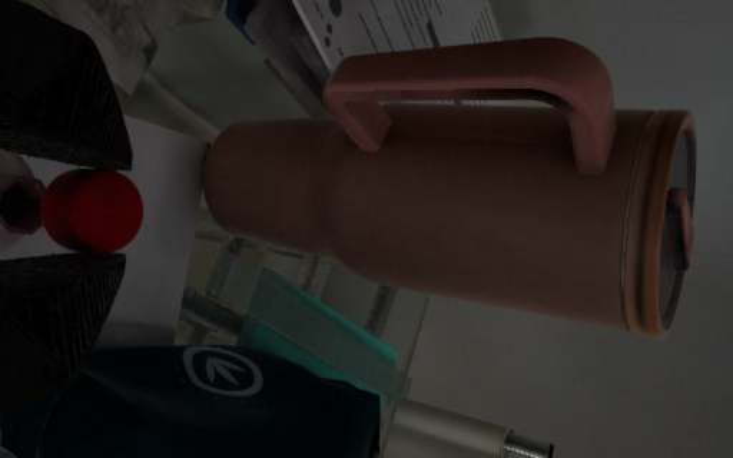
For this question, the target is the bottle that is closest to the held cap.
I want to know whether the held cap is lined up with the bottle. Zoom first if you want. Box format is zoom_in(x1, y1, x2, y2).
zoom_in(0, 100, 180, 280)
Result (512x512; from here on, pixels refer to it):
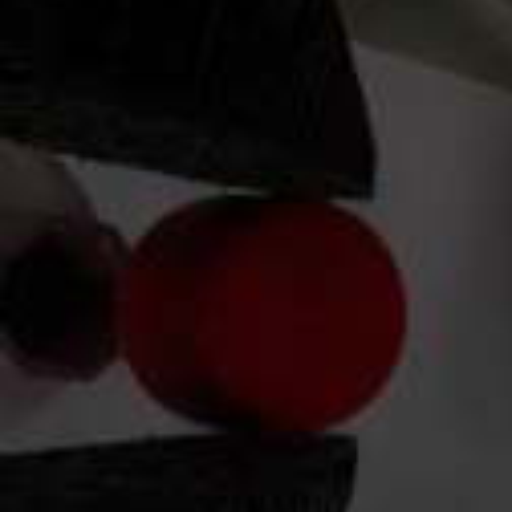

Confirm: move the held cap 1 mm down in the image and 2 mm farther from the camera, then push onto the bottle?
No. That move goes the wrong way. Swing the held cap's back end 4° down in the image, pivoting on its leading end. Move the held cap 1 mm down in the image and 2 mm closer to the camera. Then slide it straight on.
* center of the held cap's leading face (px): (223, 312)
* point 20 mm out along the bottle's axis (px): (175, 315)
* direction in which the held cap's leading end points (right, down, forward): [-0.82, -0.04, 0.57]
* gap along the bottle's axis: 25 mm
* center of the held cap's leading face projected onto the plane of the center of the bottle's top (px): (92, 292)
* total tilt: 4°
